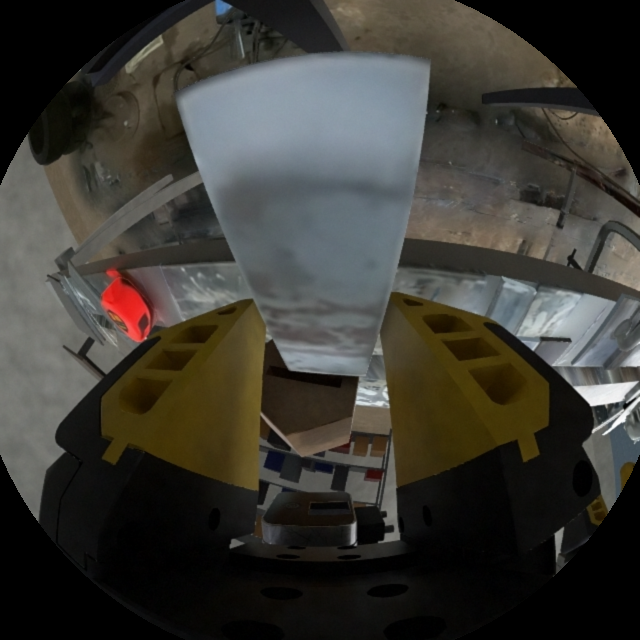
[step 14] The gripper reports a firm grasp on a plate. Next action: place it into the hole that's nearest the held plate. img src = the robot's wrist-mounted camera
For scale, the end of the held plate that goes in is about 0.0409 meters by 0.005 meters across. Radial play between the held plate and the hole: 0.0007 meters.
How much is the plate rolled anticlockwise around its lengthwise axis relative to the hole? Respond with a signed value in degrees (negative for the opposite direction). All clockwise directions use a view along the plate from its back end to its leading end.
6
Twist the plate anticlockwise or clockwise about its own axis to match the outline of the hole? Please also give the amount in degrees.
Clockwise, 6°
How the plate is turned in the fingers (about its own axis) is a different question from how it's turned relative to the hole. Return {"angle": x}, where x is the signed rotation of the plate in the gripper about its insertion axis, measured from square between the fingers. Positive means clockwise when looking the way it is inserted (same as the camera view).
{"angle": 7}
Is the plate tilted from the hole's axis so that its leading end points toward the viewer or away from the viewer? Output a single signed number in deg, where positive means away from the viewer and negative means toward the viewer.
10
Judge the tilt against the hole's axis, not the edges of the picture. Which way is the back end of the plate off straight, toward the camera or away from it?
Toward the camera, by 10°.
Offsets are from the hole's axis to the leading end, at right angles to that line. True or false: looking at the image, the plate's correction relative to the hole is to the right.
False
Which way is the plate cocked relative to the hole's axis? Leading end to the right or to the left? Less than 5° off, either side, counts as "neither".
neither
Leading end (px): (327, 370)
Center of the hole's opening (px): (303, 376)
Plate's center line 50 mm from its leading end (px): (321, 317)
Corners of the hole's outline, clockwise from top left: (269, 365), (342, 377), (340, 388), (265, 374)
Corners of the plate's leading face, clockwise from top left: (290, 362), (365, 368), (365, 376), (289, 371)
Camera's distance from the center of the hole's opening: 13.1 cm
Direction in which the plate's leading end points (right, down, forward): [0.07, 0.54, 0.84]
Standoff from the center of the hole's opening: 5 mm
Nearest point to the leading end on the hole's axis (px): (301, 372)
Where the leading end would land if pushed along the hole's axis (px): (327, 374)
